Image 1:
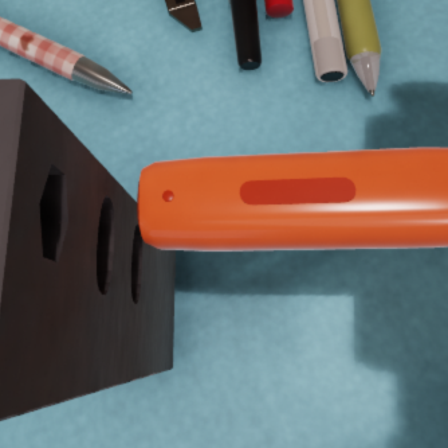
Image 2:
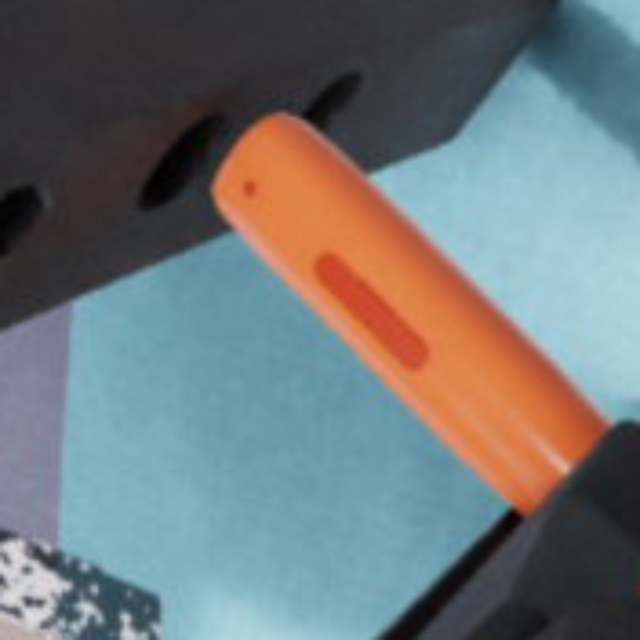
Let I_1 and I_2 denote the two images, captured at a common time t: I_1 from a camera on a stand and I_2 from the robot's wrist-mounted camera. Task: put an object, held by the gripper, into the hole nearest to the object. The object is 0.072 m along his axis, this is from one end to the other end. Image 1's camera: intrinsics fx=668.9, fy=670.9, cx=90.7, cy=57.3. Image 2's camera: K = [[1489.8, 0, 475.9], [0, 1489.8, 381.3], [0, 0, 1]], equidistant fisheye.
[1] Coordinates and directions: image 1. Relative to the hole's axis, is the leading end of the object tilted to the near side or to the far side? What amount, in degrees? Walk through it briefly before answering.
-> If it were straight, the object would be seen about 80° from end-on
It's seen about 77° from end-on
Its tail end leans 80 - 77 = 3° to the near side, so its leading end points to the far side
=> Far side, 3°
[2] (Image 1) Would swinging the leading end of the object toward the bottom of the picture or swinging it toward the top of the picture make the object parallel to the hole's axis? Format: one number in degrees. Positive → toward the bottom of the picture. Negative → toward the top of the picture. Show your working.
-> Leading end at [141, 205]
30 mm back along its center line: [316, 200]
If it were straight, that would be at [316, 210]
The difference has a component of 10.1 px toward the top of the picture
At about 6.08 px/mm, that's 10.1 / 6.08 = 1.7 mm
Its tail end leans asin(1.7 / 30) = 3° that way, so its leading end points toward the bottom of the picture
=> -3
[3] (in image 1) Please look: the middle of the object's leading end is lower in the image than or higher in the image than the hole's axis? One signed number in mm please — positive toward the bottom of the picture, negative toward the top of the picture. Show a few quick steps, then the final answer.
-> Leading end at [141, 205], hole at [106, 244]
Gap along the axis ≈ 6.0 mm
Pushed straight in, it lands at [109, 204]
Its miss has a component of 40.1 px toward the top of the picture
Scale that way ≈ 5.73 px/mm
Offset = 40.1 / 5.73 = 7.0 mm
=> -7.0
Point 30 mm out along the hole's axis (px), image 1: [281, 252]
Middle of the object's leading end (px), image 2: [247, 151]
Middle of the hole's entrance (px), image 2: [185, 161]
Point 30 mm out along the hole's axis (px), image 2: [348, 327]
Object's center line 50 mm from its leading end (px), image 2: [535, 437]
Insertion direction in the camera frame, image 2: [-0.70, -0.70, 0.10]
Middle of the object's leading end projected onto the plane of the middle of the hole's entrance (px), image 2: [214, 118]
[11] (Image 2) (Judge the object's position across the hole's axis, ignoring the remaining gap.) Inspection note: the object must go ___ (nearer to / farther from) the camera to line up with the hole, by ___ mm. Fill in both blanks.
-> Farther from, 3.4 mm
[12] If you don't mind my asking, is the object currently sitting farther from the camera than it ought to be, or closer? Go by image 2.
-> closer
